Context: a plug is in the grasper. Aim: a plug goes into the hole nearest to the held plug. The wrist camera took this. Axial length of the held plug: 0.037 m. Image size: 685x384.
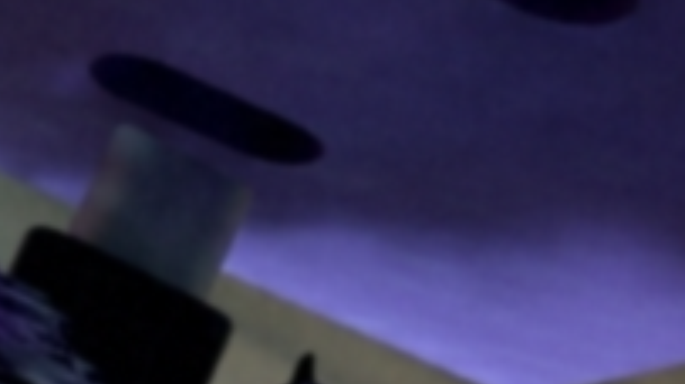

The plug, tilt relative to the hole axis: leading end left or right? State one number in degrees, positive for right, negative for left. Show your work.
Leading end at (186, 158)
10 mm back along its center line: (106, 332)
If it were straight, that would be at (126, 335)
The difference has a component of 20.1 px left
At about 19.6 px/mm, that's 20.1 / 19.6 = 1.0 mm
Its tail end leans asin(1.0 / 10) = 6° that way, so its leading end points right
Final answer: 6

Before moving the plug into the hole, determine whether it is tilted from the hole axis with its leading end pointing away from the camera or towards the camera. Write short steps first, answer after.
If it were straight, the plug would be seen about 71° from end-on
It's seen about 79° from end-on
Its tail end leans 79 - 71 = 8° away from the camera, so its leading end points towards the camera
Final answer: towards

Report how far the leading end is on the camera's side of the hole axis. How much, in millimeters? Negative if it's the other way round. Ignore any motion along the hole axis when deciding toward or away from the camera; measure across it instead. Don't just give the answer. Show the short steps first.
Leading end at (186, 158), hole at (206, 110)
Gap along the axis ≈ 2.0 mm
Pushed straight in, it lands at (198, 123)
Its miss has a component of 14.8 px away from the camera
Scale that way ≈ 6.39 px/mm
Offset = 14.8 / 6.39 = 2.3 mm
Final answer: -2.3

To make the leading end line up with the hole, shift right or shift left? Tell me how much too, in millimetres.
right, 0.2 mm

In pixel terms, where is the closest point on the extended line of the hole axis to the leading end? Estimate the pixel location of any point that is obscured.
(194, 146)
